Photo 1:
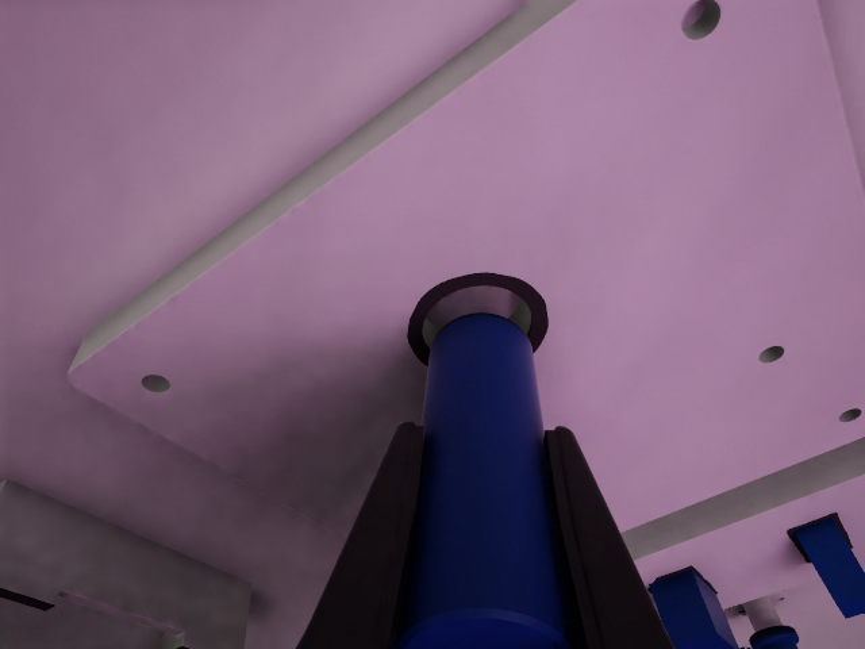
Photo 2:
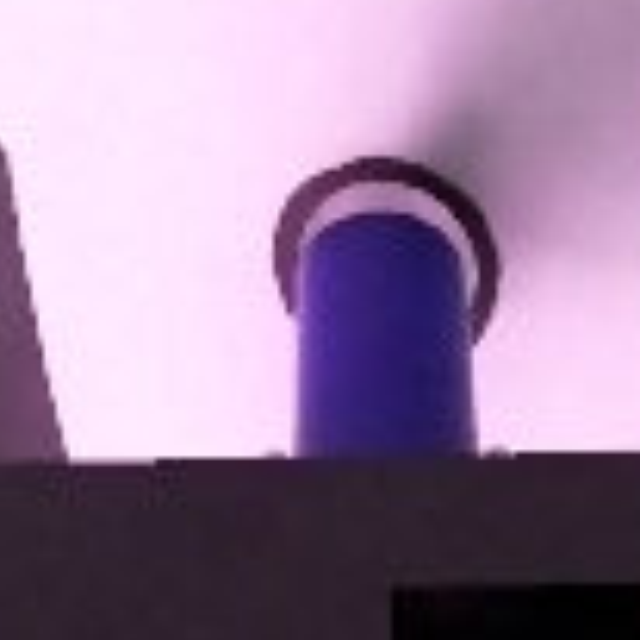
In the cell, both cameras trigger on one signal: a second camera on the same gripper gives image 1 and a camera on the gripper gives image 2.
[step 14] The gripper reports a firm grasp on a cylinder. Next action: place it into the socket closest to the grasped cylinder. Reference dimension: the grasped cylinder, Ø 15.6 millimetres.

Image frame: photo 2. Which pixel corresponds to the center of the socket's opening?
(386, 267)

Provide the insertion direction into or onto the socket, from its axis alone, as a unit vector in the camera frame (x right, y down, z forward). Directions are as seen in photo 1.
[-0.09, -0.67, 0.73]

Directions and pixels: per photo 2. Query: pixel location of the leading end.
(380, 273)

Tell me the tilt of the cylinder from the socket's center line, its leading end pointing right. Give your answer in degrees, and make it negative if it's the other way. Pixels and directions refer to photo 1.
6

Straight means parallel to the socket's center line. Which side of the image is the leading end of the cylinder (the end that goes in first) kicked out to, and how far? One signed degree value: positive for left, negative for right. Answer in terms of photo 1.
-6°

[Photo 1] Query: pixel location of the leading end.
(481, 356)

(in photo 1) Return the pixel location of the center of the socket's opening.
(477, 328)

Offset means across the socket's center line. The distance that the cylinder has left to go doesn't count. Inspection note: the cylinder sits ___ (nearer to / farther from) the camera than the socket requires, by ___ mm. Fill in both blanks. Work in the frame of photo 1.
Farther from, 1.9 mm

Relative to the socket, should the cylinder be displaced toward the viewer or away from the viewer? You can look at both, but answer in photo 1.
Toward the viewer

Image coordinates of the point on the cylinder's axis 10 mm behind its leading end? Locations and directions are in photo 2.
(383, 363)

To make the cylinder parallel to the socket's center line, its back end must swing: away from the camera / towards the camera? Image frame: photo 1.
away

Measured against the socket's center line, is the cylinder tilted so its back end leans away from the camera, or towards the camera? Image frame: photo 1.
towards

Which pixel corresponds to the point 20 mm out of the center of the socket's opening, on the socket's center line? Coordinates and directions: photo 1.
(498, 432)

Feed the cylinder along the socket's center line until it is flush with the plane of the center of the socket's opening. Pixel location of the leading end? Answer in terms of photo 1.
(477, 337)

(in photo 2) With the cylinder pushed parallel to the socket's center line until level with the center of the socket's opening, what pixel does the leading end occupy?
(385, 248)

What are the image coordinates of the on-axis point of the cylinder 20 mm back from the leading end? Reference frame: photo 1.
(481, 443)
